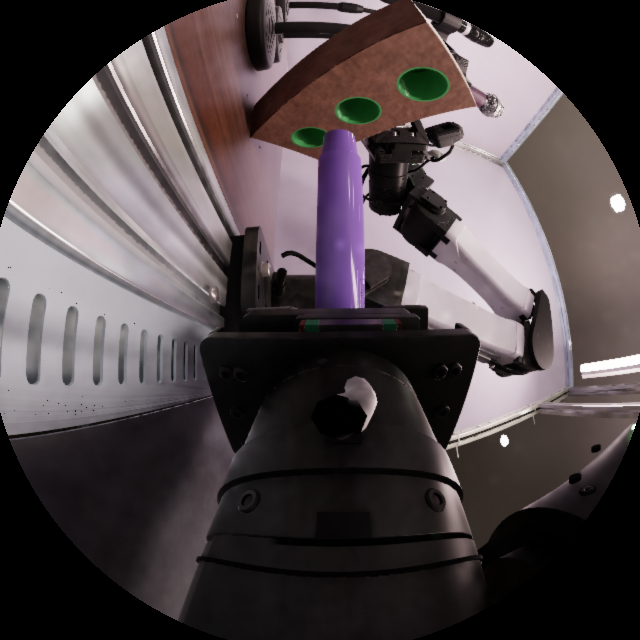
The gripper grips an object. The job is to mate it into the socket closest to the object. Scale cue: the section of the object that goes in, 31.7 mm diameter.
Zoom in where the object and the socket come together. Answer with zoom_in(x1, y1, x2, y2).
zoom_in(190, 50, 460, 320)
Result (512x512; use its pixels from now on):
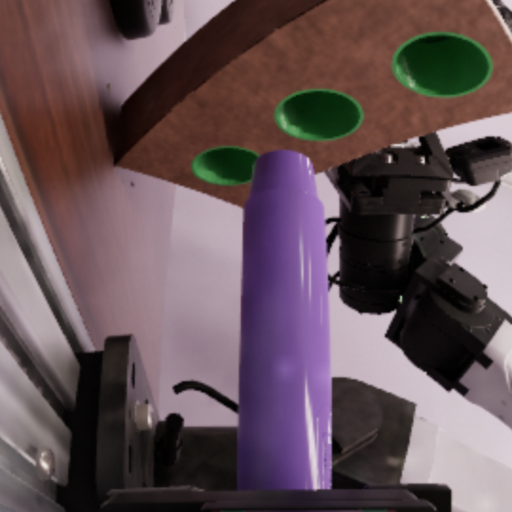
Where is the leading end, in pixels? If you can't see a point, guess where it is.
[282, 165]
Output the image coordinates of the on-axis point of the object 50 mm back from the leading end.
[284, 268]
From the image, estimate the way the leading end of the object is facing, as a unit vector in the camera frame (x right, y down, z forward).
[0.01, -0.99, -0.16]
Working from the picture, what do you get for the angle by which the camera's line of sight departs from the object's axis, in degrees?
53°
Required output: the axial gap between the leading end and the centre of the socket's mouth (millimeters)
37.6 mm
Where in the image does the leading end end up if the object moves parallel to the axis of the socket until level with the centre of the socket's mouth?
[279, 104]
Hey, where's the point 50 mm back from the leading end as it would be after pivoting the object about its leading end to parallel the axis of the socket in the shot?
[286, 269]
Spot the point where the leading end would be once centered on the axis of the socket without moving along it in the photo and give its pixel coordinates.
[324, 176]
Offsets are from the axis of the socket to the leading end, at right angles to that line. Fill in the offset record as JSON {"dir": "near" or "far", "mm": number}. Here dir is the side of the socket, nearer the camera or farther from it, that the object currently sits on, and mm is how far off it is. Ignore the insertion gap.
{"dir": "near", "mm": 10.1}
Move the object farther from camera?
Yes
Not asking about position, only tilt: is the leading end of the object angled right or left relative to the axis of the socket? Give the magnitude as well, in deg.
right, 1°
